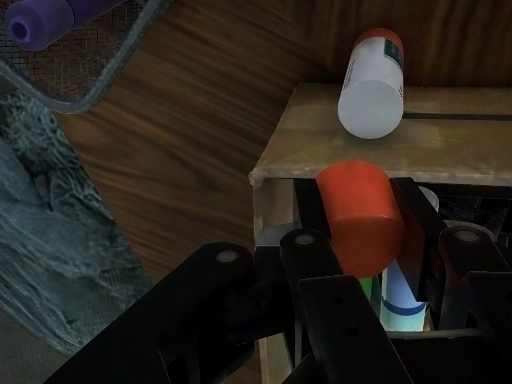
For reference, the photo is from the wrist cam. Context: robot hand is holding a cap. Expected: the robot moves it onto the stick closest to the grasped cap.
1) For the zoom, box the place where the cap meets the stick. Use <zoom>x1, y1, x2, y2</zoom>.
<zoom>242, 30, 512, 300</zoom>
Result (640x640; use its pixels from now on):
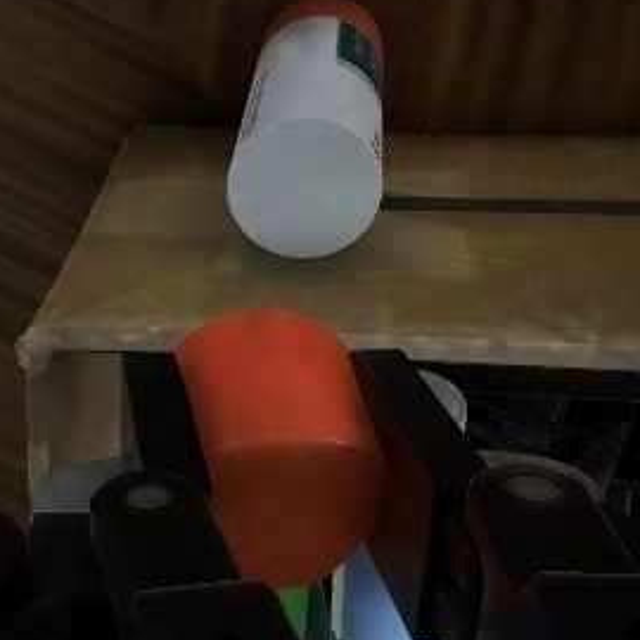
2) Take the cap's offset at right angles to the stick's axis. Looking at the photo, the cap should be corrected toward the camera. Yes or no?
Yes
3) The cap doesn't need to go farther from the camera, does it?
No, it doesn't.
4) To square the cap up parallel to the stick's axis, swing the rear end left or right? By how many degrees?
Left, 12.7°
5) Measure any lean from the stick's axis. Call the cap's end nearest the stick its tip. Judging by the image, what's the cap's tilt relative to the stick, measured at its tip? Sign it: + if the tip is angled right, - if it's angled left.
-12.7°
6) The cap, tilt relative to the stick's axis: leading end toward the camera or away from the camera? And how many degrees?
Toward, 6.0°
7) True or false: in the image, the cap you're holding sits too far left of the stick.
True
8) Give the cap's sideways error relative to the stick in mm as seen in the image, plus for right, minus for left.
-2.8 mm
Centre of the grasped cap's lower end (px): [254, 392]
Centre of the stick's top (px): [303, 189]
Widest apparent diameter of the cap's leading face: 206 px
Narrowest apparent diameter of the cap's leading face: 157 px
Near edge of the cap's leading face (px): [268, 308]
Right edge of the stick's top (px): [381, 198]
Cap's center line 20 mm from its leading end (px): [274, 491]
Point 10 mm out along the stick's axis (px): [300, 213]
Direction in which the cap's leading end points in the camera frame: [0.01, -0.62, 0.79]
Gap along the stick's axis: 57.7 mm
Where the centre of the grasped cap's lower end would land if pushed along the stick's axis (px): [281, 222]
